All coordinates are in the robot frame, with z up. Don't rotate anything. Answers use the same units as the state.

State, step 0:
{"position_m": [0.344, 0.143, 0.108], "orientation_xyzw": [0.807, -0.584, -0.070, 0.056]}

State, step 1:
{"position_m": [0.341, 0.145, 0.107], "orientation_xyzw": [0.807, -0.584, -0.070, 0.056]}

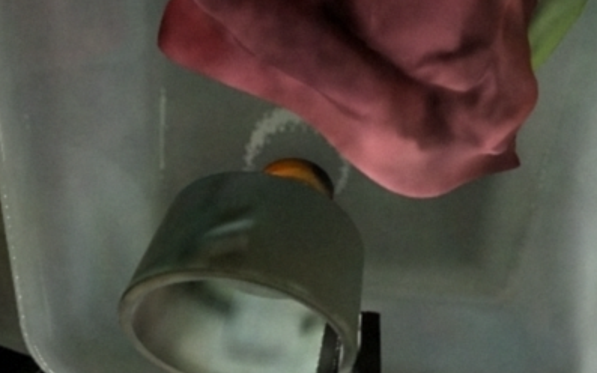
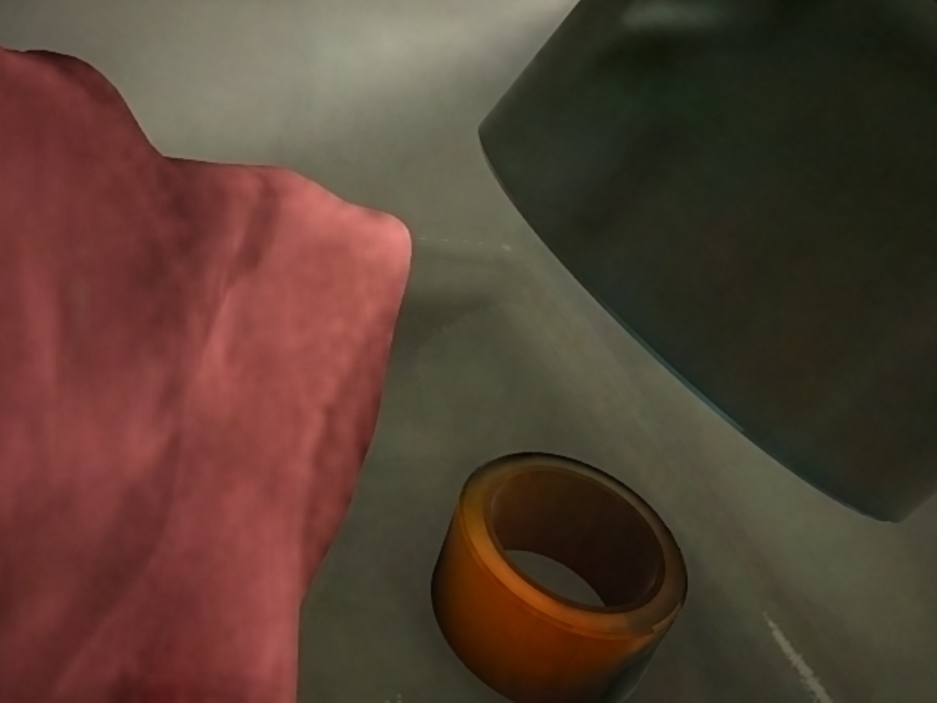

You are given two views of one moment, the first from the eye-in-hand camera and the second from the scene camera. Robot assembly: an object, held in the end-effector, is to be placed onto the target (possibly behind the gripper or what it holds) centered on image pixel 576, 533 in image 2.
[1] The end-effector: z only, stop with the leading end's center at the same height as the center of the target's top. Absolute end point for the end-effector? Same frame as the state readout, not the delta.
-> [0.341, 0.145, 0.053]
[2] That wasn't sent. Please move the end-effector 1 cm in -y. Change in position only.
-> [0.000, -0.010, 0.000]
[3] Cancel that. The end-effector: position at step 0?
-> [0.344, 0.143, 0.108]
